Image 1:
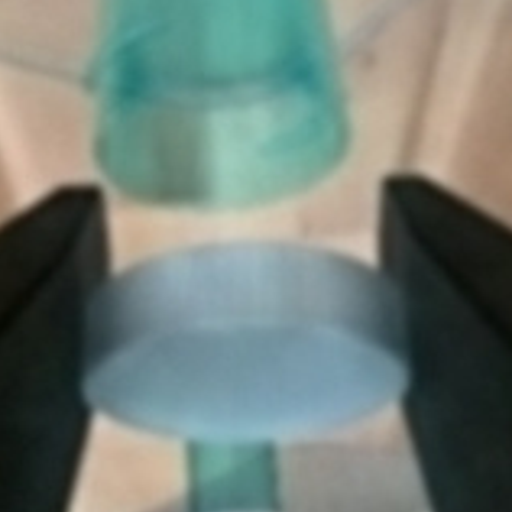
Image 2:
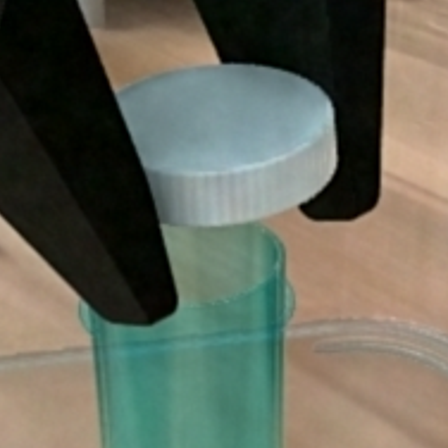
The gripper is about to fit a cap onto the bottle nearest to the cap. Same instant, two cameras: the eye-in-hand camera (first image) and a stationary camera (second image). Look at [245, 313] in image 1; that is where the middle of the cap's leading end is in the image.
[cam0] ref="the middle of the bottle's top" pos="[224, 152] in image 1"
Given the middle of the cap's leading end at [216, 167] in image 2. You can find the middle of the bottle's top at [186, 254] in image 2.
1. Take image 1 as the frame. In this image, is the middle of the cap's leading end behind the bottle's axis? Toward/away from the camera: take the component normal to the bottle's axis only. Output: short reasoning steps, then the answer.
Image 1: leading end at [245, 313], bottle at [224, 152]
Image 2: leading end at [216, 167], bottle at [186, 254]
Let g be the gap along the axis, d the offset away from image 1's camera, and s the offset to the right in image 1
s ≈ 0.8 mm
In image 1 it looks 13.6 mm out along the axis: 0.85 g + 0.52 d = 13.6
In image 2 it looks 9.4 mm out along the axis: 0.86 g - 0.4 d + 0.32 s = 9.4
Solving: g = 13.0 mm, d = 5.0 mm
Answer: Yes

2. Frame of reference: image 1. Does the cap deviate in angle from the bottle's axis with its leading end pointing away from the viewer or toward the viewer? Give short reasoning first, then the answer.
Leading end at [245, 313]
10 mm back along its center line: [248, 436]
If it were straight, that would be at [255, 437]
The difference has a component of 1.0 px toward the viewer
At about 3.8 px/mm, that's 1.0 / 3.8 = 0.3 mm
Its tail end leans asin(0.3 / 10) = 2° that way, so its leading end points away from the viewer
Answer: Away

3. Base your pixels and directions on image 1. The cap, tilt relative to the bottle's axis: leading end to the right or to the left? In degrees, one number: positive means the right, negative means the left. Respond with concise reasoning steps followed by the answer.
Leading end at [245, 313]
10 mm back along its center line: [248, 436]
If it were straight, that would be at [255, 437]
The difference has a component of 7.5 px to the left
At about 12.92 px/mm, that's 7.5 / 12.92 = 0.6 mm
Its tail end leans asin(0.6 / 10) = 3° that way, so its leading end points to the right
Answer: 3

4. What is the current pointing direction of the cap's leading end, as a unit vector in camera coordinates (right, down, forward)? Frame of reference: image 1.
[-0.04, -0.76, 0.65]

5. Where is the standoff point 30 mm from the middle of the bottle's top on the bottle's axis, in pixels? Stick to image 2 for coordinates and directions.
[176, 11]

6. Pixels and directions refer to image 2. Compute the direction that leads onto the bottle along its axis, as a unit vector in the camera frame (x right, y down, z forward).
[-0.06, 0.87, 0.49]

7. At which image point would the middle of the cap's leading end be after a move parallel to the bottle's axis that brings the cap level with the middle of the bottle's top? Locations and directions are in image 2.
[219, 267]

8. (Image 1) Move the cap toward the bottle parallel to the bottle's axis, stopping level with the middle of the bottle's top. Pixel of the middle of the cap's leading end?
[235, 178]
